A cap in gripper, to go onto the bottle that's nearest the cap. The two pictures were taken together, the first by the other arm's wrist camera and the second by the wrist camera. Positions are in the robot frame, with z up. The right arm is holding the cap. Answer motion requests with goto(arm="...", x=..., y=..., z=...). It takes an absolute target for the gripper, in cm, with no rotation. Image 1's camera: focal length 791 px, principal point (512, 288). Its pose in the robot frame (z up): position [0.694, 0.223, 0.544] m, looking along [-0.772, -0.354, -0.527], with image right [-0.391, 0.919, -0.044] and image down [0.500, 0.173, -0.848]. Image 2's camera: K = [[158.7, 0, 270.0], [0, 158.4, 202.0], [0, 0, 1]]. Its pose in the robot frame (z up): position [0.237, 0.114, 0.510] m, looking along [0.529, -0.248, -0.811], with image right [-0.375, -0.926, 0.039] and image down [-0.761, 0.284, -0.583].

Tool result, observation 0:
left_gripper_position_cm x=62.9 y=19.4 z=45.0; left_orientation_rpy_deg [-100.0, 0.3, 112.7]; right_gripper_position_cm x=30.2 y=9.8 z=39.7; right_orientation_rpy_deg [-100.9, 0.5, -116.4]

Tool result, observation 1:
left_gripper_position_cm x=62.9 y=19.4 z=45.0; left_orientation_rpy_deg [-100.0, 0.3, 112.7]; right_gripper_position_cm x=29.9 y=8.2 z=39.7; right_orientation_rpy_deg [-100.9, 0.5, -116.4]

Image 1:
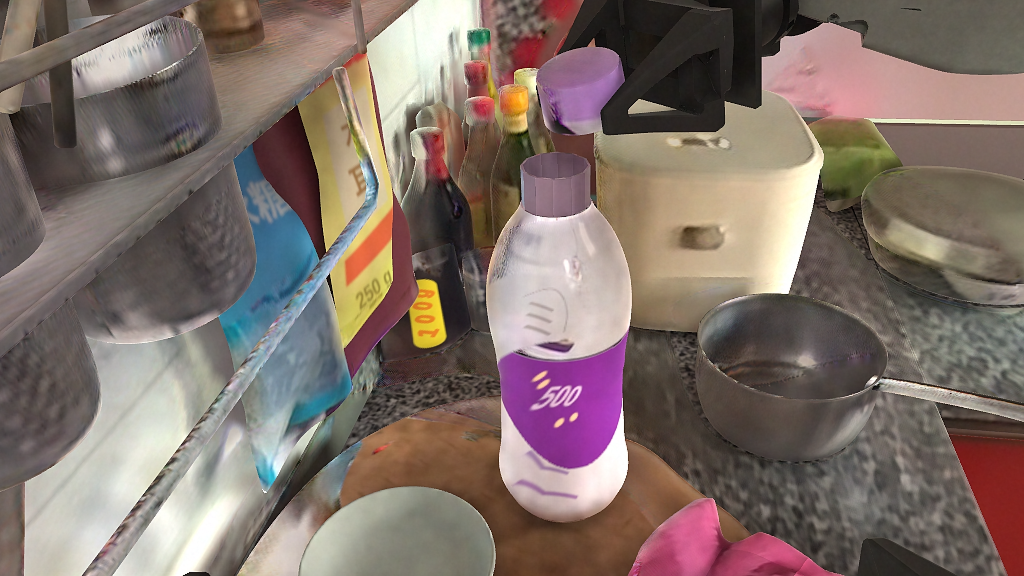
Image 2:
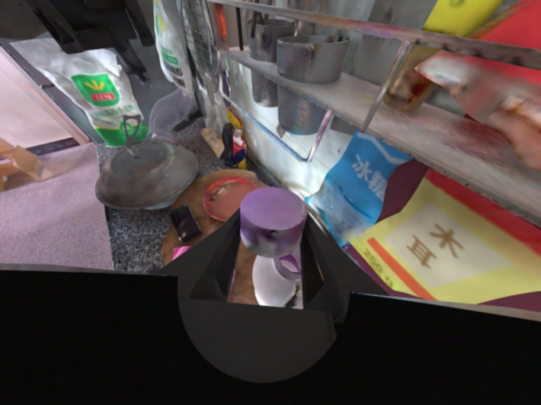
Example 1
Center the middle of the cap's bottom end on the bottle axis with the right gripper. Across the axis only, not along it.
goto(arm="right", x=28.6, y=5.8, z=39.7)

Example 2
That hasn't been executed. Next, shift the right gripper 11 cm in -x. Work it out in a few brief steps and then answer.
Now at x=29.9 y=8.2 z=39.7
Move by x=-11.0 y=0.0 z=0.0
x: 29.9 - 11.0 = 18.9
y: 8.2 + 0.0 = 8.2
z: 39.7 + 0.0 = 39.7
Answer: goto(arm="right", x=18.9, y=8.2, z=39.7)

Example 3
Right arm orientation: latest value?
[-100.9, 0.5, -116.4]
